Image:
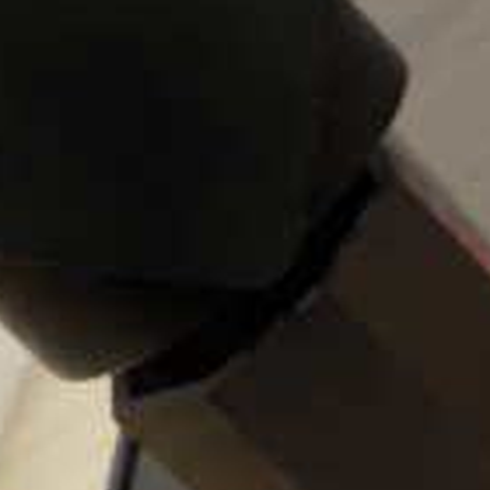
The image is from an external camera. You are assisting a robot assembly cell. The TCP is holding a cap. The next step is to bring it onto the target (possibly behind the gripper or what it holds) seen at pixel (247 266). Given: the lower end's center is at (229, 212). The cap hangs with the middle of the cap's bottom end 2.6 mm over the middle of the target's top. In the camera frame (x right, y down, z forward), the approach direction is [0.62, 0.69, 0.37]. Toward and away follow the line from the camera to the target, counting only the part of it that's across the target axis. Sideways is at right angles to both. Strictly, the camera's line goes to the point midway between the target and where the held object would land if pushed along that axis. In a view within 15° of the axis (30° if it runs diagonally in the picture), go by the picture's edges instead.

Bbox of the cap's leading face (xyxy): [51, 53, 413, 386]
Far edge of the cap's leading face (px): (186, 171)
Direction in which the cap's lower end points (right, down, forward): [0.61, 0.72, 0.34]
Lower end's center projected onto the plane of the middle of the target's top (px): (255, 239)
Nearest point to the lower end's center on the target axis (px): (220, 239)
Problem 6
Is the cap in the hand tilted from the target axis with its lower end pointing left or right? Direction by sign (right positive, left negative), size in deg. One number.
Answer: -1.6
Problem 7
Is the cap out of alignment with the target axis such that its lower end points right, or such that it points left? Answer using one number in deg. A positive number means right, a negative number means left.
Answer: -1.6
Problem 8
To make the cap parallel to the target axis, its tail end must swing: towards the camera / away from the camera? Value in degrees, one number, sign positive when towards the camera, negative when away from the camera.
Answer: 1.3
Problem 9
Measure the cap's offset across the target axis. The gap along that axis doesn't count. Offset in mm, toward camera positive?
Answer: -2.7 mm
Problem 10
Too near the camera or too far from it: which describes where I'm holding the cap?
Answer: Too far from it.
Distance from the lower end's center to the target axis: 3.1 mm
